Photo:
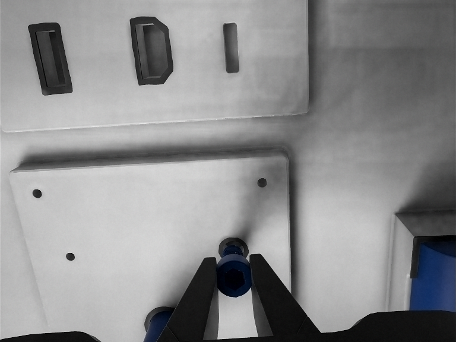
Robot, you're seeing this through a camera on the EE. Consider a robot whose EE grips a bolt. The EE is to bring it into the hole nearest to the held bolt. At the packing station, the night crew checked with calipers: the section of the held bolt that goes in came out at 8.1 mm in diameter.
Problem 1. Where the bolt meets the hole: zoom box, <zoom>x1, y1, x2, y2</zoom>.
<zoom>190, 210, 300, 320</zoom>
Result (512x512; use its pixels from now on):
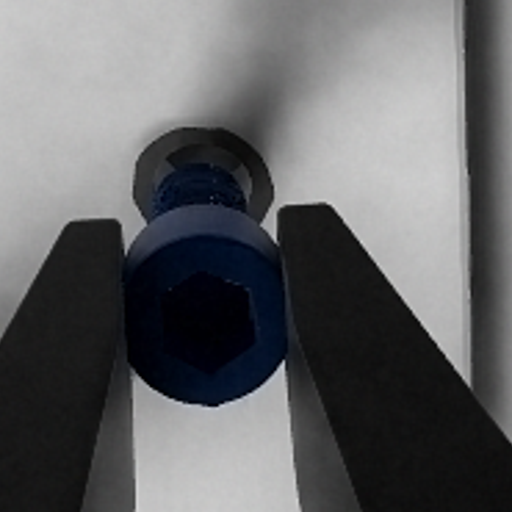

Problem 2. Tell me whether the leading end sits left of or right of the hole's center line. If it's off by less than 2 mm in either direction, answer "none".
none

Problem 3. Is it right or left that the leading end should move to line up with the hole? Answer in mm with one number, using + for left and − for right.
0

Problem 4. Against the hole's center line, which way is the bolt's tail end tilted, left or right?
Right

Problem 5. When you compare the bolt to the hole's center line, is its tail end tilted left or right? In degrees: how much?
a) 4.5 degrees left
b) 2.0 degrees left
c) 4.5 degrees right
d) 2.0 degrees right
d

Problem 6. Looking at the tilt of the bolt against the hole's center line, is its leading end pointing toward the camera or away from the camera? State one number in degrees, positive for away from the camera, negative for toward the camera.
+14.5

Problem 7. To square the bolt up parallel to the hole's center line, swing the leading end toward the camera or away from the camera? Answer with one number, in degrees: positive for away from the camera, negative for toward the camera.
-14.5

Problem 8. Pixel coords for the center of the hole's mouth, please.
x=202, y=188

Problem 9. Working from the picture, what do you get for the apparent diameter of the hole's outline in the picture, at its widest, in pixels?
99 px

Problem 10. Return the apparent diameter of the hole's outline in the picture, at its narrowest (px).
86 px

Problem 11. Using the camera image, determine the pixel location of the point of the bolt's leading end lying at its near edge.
x=201, y=160

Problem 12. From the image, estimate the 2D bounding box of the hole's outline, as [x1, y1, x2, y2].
[152, 144, 251, 230]

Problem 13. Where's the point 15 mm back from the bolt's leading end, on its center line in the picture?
x=202, y=262

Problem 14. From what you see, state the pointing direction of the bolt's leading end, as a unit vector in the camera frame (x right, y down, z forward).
[0.00, -0.08, 1.00]

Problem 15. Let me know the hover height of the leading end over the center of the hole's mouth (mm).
3 mm

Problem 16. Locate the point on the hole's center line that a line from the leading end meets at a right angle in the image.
x=200, y=206

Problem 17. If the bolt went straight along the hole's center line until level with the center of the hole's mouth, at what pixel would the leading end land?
x=200, y=188
